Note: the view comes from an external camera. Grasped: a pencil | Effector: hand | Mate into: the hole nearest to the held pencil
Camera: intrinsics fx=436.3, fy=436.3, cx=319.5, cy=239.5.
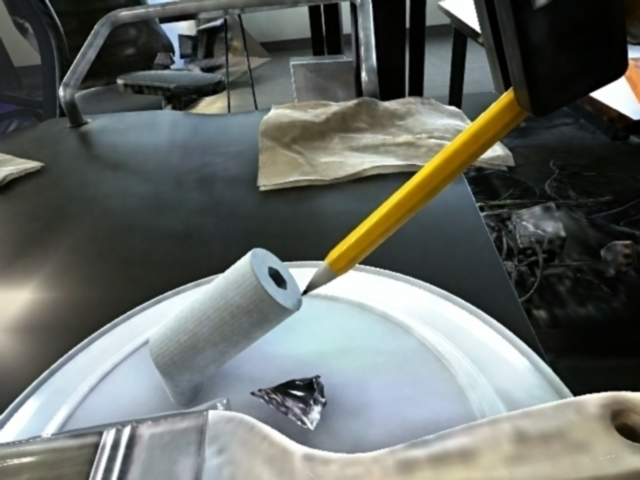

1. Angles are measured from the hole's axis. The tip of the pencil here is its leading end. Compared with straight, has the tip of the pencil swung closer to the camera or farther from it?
farther
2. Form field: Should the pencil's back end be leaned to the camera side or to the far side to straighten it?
The back end should be leaned 3° to the far side.
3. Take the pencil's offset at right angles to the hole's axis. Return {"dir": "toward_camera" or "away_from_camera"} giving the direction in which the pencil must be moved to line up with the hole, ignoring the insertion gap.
{"dir": "toward_camera"}
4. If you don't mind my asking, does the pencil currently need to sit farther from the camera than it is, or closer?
closer
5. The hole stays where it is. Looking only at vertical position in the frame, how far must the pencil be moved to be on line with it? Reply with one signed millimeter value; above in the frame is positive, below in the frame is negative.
+8.1 mm
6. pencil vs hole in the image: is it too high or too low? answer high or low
low
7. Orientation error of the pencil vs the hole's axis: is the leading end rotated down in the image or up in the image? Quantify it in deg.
Down, 5 degrees
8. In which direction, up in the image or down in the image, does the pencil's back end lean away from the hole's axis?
Up
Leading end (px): (301, 295)
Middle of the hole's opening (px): (277, 278)
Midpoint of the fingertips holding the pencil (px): (555, 88)
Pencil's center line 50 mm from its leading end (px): (434, 177)
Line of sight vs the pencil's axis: 65 degrees
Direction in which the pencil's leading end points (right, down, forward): [-0.70, 0.64, 0.32]
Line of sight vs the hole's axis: 67 degrees
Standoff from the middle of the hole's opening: 0.7 mm
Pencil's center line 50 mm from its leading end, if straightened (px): (444, 188)
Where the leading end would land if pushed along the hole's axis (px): (299, 296)
